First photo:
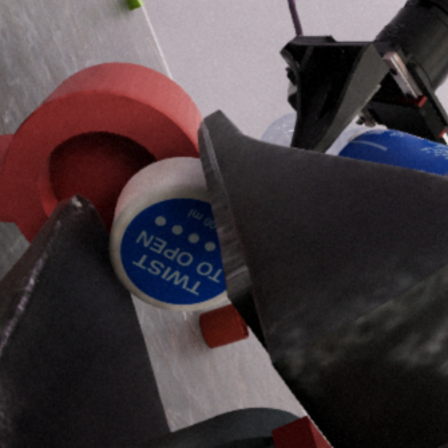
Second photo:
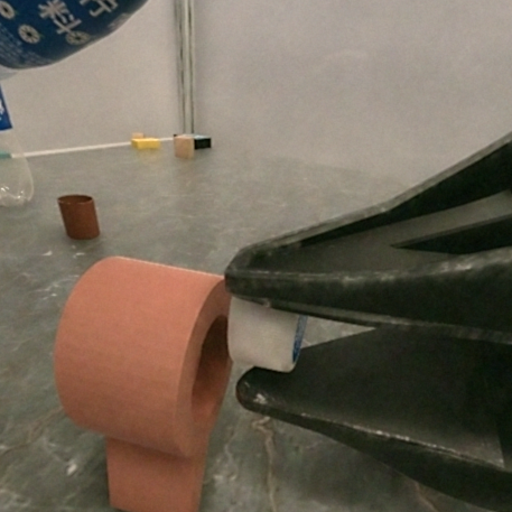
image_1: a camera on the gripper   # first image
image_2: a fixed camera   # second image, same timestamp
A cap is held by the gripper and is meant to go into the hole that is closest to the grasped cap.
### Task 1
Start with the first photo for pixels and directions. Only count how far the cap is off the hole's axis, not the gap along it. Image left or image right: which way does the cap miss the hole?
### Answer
Image right
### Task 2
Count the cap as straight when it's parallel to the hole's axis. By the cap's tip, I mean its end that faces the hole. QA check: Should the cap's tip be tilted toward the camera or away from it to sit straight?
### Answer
The tip should be tilted 3° toward the camera.
